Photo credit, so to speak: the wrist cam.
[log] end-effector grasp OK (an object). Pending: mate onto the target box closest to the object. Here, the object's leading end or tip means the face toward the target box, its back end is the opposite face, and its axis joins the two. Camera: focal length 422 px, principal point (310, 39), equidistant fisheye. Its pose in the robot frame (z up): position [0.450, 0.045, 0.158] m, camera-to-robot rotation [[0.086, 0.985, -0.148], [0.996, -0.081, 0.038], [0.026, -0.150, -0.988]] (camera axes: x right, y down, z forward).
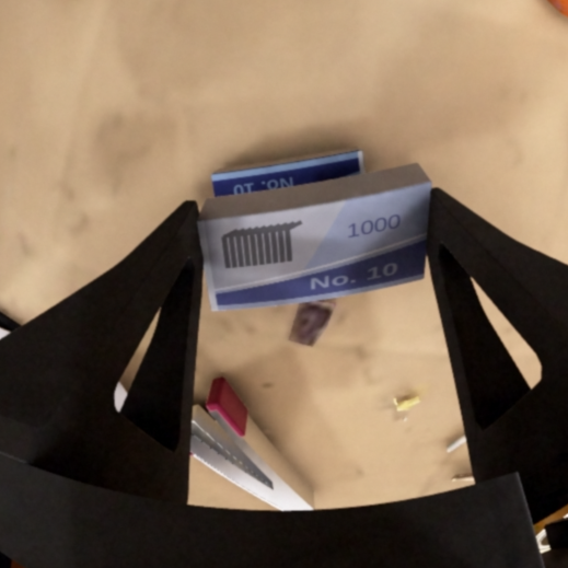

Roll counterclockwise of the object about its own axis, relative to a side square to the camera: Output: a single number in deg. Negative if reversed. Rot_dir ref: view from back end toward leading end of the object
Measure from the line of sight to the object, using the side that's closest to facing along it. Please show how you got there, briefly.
Across its leading end, its midline runs from (205, 244) to (420, 209)
Square to the camera, that would run from (203, 236) to (420, 217)
So it's rolled about 5° counterclockwise
Answer: 5
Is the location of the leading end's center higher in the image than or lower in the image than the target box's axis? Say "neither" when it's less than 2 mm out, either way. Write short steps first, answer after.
Leading end at (312, 231), target box at (293, 210)
Gap along the axis ≈ 24.7 mm
Pushed straight on, it lands at (310, 210)
Its miss has a component of 0.4 px up in the image
Scale that way ≈ 2.74 px/mm
Offset = 0.4 / 2.74 = 0.1 mm
Answer: neither
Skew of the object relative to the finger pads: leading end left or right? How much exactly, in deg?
0°
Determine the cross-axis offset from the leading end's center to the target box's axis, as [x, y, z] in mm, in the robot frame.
[-0.4, -5.9, 0.0]
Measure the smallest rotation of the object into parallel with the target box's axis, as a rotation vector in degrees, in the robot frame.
[0, -16, 0]
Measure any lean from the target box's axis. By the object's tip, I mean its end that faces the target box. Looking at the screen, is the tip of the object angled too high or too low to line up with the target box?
Too high
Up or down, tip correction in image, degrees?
Down 16°
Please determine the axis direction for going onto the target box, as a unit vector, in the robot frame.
[0.00, 0.00, -1.00]
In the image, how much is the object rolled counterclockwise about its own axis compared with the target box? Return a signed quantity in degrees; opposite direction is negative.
0
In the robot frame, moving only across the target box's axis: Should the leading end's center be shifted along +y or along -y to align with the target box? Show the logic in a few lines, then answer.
Move right ≈ -5.9 mm, along [0.09, 1.00, 0.00]
Move down in the image ≈ 0.1 mm, along [1.00, -0.09, 0.00]
y: -5.9 × 1.0 + 0.1 × -0.09 = -5.9 mm
Answer: -y
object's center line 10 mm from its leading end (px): (314, 251)
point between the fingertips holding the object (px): (313, 214)
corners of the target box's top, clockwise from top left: (207, 173), (362, 148), (377, 242), (226, 265)
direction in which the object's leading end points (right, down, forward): [-0.05, -0.12, 0.99]
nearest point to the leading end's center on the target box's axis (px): (291, 231)
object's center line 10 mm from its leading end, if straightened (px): (313, 242)
